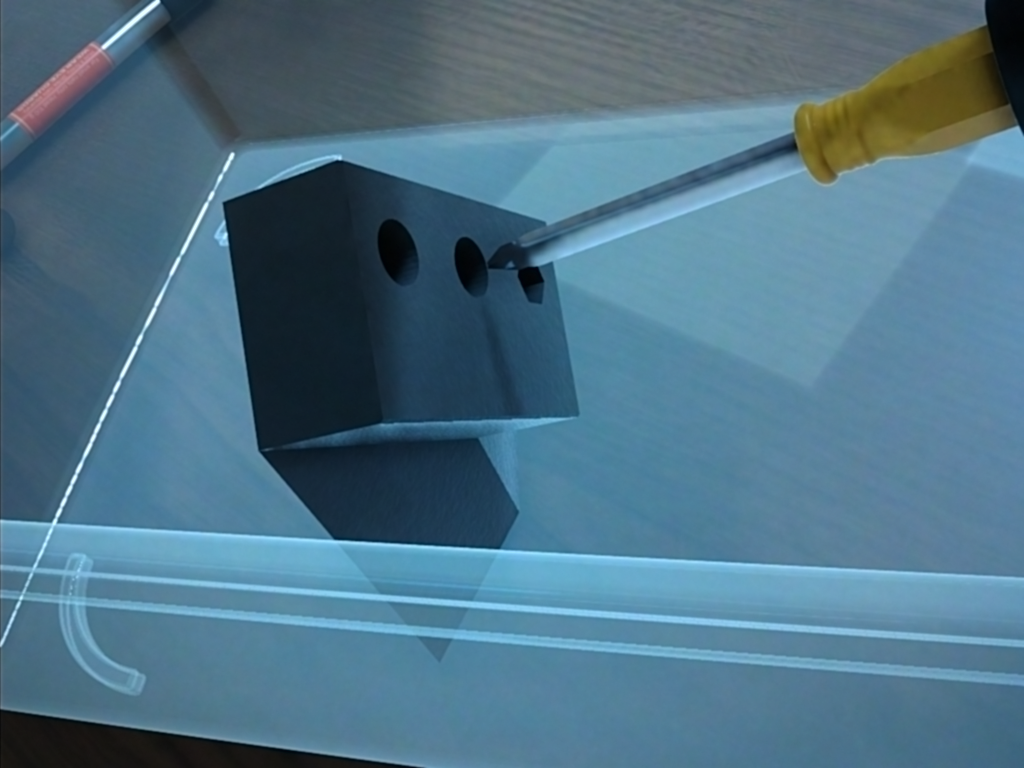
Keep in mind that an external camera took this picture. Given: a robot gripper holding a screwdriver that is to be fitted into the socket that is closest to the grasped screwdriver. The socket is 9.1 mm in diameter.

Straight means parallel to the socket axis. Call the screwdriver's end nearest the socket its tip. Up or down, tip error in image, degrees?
Down 4°

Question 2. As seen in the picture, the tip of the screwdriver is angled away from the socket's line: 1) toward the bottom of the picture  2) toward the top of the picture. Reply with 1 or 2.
1

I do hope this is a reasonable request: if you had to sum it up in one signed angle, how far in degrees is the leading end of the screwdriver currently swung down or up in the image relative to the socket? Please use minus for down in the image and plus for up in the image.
-4°

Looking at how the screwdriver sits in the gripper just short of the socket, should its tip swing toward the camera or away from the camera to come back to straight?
Its tip should swing 4° toward the camera.
